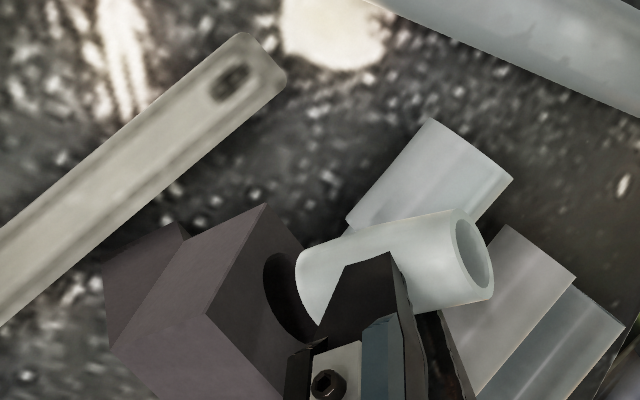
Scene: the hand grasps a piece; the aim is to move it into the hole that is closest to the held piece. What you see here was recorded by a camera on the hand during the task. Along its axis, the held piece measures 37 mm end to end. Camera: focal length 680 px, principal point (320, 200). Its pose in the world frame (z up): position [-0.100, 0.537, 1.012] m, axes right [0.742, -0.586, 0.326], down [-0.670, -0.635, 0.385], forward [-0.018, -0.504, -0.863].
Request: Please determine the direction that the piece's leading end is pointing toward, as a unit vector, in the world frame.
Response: [-0.78, 0.01, -0.63]
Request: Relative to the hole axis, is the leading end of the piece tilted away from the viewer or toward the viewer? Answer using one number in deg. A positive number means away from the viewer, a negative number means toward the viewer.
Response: 1
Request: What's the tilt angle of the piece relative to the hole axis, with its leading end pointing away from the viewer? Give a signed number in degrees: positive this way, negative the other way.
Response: 1
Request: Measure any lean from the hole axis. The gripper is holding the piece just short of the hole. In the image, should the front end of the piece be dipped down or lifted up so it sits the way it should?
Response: down
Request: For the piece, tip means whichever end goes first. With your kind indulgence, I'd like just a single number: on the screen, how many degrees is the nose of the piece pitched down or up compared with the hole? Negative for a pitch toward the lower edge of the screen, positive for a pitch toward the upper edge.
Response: +5°
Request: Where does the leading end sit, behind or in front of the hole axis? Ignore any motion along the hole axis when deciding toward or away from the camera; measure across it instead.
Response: behind
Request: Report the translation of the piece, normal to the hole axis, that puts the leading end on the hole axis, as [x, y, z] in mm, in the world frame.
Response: [-0.5, 1.7, 0.7]
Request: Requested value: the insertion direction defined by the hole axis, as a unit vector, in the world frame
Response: [-0.82, -0.04, -0.57]
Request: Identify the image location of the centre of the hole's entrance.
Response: (296, 298)
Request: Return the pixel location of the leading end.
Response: (324, 291)
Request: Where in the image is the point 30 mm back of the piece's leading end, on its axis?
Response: (442, 261)
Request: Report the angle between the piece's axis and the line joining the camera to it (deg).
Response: 55 degrees
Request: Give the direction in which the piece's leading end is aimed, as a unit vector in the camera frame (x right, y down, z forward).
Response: [-0.79, 0.28, 0.55]
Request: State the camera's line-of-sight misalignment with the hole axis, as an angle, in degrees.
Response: 53 degrees
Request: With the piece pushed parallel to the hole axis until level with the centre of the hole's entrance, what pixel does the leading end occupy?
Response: (301, 299)
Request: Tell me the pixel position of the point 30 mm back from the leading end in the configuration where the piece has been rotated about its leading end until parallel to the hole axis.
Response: (439, 249)
